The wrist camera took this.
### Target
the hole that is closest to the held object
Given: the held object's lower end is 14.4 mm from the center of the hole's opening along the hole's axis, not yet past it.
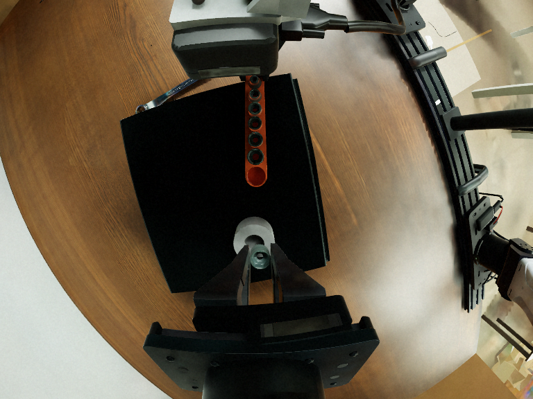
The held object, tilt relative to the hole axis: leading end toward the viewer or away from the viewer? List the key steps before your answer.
If it were straight, the held object would be seen about 25° from end-on
It's seen about 16° from end-on
Its rear end leans 25 - 16 = 9° toward the viewer, so its leading end points away from the viewer
=> Away

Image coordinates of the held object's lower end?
(259, 253)

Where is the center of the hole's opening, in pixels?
(254, 244)

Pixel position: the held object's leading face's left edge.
(249, 253)

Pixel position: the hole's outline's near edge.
(254, 234)

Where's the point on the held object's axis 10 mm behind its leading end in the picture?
(259, 256)

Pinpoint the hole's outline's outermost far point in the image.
(254, 253)

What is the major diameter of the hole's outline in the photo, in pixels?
21 px

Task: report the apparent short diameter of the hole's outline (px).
19 px

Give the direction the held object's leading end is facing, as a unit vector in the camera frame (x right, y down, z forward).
[-0.06, -0.04, 1.00]

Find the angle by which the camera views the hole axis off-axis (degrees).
23°

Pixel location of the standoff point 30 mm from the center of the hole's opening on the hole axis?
(253, 259)

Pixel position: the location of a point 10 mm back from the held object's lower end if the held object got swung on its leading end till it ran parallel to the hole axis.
(259, 258)

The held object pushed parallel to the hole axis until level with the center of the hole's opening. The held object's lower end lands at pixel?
(259, 246)

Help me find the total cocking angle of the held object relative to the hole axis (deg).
9°
